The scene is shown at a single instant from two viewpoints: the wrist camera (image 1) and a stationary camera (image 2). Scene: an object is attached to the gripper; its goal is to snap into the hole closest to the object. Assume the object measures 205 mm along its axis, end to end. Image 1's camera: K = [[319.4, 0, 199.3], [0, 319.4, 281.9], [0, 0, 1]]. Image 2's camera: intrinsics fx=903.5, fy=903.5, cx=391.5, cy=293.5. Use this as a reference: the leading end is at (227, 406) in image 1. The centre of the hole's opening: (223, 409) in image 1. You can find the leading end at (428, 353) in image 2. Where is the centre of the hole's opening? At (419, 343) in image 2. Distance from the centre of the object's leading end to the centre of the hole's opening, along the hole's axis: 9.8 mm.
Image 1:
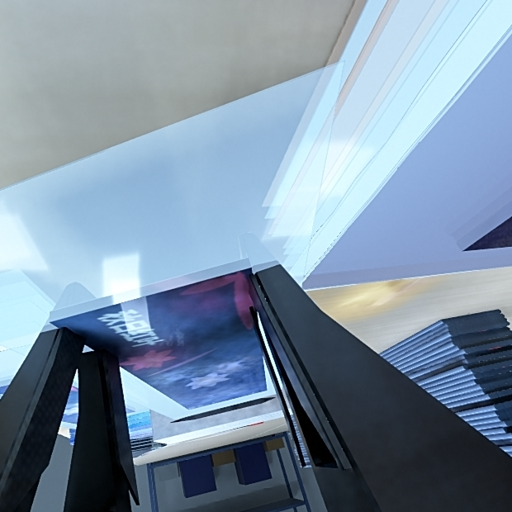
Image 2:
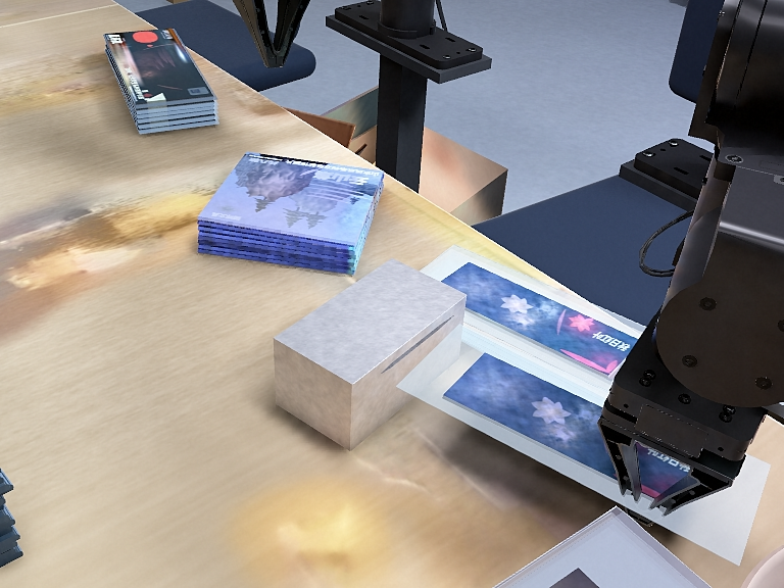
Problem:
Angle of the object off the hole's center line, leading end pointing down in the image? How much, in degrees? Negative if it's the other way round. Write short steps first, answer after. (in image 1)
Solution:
Leading end at (227, 406)
50 mm back along its center line: (216, 391)
If it were straight, that would be at (225, 393)
The difference has a component of 1.8 px up in the image
At about 1.93 px/mm, that's 1.8 / 1.93 = 0.9 mm
Its back end leans asin(0.9 / 50) = 1° that way, so its leading end points down in the image
=> +1
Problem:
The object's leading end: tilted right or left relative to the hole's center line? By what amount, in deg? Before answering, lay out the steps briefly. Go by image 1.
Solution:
Leading end at (227, 406)
50 mm back along its center line: (216, 391)
If it were straight, that would be at (225, 393)
The difference has a component of 9.0 px left
At about 1.85 px/mm, that's 9.0 / 1.85 = 4.9 mm
Its back end leans asin(4.9 / 50) = 6° that way, so its leading end points right
=> Right, 6°
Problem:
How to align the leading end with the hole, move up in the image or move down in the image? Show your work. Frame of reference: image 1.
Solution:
Leading end at (227, 406), hole at (223, 409)
Gap along the axis ≈ 9.8 mm
Pushed straight in, it lands at (227, 408)
Its miss has a component of 1.8 px up in the image
Scale that way ≈ 1.52 px/mm
Offset = 1.8 / 1.52 = 1.2 mm
=> Down
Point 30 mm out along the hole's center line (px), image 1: (221, 403)
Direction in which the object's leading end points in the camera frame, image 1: [0.19, 0.49, 0.85]
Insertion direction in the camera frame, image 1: [0.09, 0.48, 0.87]
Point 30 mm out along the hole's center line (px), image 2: (458, 364)
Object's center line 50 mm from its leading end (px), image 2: (500, 388)
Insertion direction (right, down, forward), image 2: [-0.78, -0.40, 0.48]
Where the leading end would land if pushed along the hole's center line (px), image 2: (415, 346)
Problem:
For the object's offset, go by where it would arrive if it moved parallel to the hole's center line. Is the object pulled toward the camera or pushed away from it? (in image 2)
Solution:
pulled
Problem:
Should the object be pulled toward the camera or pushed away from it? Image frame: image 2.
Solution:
pushed
